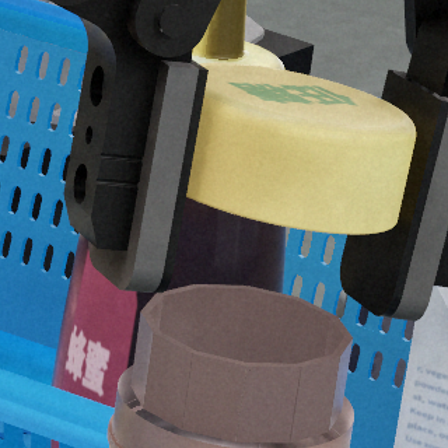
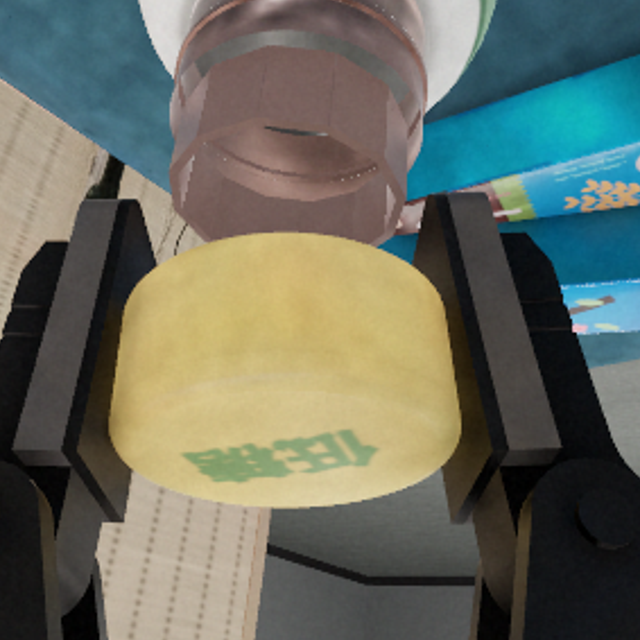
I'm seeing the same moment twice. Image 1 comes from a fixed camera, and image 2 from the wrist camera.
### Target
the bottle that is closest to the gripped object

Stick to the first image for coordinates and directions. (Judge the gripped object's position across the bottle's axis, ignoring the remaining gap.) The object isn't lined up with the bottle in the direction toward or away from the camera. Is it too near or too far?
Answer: Too far
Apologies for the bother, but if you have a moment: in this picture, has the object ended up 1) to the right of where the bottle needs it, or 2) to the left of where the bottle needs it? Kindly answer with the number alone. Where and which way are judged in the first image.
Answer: 1
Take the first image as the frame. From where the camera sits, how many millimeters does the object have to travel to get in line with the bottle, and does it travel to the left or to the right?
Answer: 1 mm, to the left
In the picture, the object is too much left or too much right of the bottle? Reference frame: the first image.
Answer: Too much right
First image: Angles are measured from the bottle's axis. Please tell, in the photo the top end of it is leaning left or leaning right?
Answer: right
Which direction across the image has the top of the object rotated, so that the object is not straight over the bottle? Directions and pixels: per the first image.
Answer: Right
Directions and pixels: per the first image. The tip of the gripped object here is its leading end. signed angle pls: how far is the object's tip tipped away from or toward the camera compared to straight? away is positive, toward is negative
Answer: -6.6°
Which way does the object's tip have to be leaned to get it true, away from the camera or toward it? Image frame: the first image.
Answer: Away
